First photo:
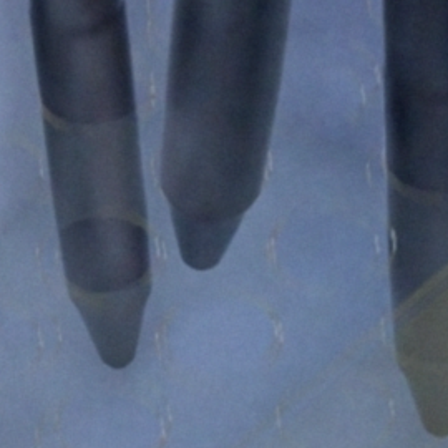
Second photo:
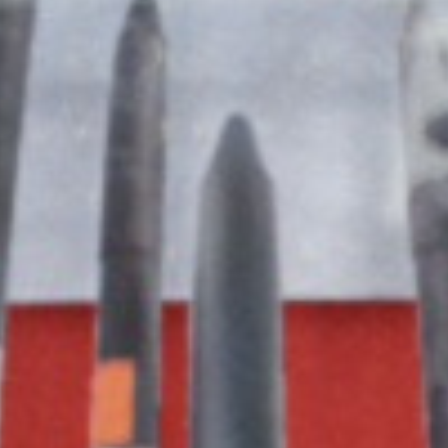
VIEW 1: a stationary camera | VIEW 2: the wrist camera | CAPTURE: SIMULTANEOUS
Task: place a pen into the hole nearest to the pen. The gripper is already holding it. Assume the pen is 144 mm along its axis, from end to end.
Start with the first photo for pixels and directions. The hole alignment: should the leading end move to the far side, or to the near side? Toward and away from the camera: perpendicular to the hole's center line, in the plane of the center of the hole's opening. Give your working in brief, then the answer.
The first photo: leading end at (200, 261), hole at (219, 334)
The second photo: leading end at (236, 118), hole at (237, 56)
Let g be the gap along the axis, d the offset away from the first photo's camera, and s the offset to the right in the first photo
s ≈ -1.7 mm
In the first photo it looks 7.3 mm out along the axis: 0.64 g + 0.77 d = 7.3
In the second photo it looks -0.2 mm across the axis (right is positive): -0.72 d - 0.69 s = -0.2
Solving: g = 9.1 mm, d = 1.9 mm
Answer: near side

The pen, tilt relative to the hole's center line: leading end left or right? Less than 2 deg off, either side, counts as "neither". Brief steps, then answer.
Leading end at (200, 261)
30 mm back along its center line: (224, 66)
If it were straight, that would be at (192, 49)
The difference has a component of 31.9 px right
At about 10.82 px/mm, that's 31.9 / 10.82 = 2.9 mm
Its rear end leans asin(2.9 / 30) = 6° that way, so its leading end points left
Answer: left

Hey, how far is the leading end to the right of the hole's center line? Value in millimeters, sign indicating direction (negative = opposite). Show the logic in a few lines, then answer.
Leading end at (200, 261), hole at (219, 334)
Gap along the axis ≈ 9.1 mm
Pushed straight in, it lands at (202, 320)
Its miss has a component of 16.2 px left
Scale that way ≈ 9.82 px/mm
Offset = 16.2 / 9.82 = 1.6 mm
Answer: -1.6

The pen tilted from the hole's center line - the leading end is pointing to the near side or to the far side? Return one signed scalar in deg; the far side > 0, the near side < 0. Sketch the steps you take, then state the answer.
If it were straight, the pen would be seen about 41° from end-on
It's seen about 37° from end-on
Its rear end leans 41 - 37 = 4° to the near side, so its leading end points to the far side
Answer: 4
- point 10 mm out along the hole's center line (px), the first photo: (217, 269)
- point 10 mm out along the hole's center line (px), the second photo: (238, 112)
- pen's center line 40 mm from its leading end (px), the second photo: (235, 363)
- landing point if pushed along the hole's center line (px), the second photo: (236, 68)

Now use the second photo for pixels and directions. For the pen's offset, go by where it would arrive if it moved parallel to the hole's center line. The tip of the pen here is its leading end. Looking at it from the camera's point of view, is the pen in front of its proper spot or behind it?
behind

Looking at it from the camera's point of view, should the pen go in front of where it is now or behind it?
front
